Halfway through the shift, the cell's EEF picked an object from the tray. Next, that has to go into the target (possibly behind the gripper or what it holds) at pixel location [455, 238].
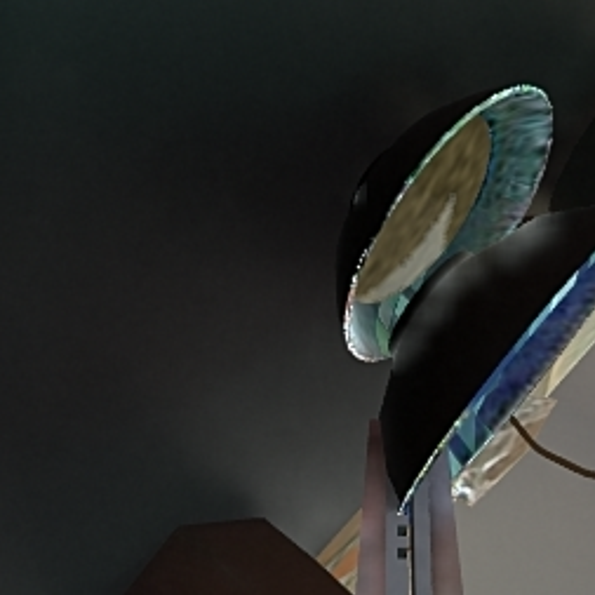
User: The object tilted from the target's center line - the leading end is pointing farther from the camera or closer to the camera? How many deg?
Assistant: 4° closer
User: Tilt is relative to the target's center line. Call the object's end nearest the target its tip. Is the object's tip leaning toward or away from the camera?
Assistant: It's leaning toward the camera.
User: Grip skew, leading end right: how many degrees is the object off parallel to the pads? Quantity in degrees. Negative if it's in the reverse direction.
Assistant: -49
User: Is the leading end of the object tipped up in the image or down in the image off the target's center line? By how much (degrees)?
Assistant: 0°
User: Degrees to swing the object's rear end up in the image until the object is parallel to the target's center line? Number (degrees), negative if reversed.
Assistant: 0
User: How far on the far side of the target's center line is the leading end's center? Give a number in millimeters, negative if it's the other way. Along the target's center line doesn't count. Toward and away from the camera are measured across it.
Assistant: -31
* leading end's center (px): (429, 304)
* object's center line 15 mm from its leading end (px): (481, 343)
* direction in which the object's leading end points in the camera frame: [-0.75, -0.61, 0.27]
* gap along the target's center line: 16 mm
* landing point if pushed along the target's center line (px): (378, 265)
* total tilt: 4°
